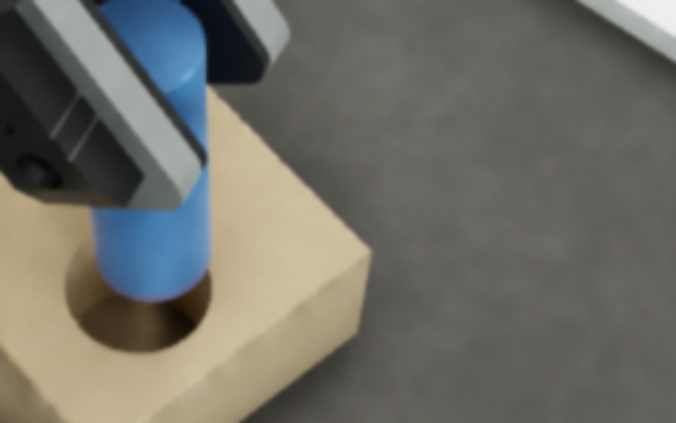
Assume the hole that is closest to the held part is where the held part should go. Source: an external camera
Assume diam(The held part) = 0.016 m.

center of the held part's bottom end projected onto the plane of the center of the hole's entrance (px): [152, 262]
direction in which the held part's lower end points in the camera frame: [0.04, 0.55, 0.83]
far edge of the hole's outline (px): [141, 222]
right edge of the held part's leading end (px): [211, 254]
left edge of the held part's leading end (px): [94, 252]
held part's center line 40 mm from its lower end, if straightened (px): [160, 97]
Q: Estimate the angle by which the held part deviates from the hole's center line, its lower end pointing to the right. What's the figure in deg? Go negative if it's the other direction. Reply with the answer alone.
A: 3
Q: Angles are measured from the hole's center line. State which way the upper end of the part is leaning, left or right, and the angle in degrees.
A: Left, 3 degrees
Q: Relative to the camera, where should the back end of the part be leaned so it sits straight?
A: Toward the camera
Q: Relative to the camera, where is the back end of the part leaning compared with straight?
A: Away from the camera
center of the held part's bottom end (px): [153, 253]
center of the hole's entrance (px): [138, 287]
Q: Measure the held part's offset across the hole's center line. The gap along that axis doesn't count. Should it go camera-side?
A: Yes.
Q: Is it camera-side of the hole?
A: No.
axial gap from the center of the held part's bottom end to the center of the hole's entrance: 2.7 mm
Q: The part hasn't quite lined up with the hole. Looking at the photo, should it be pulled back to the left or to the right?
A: It should be pulled back to the left.
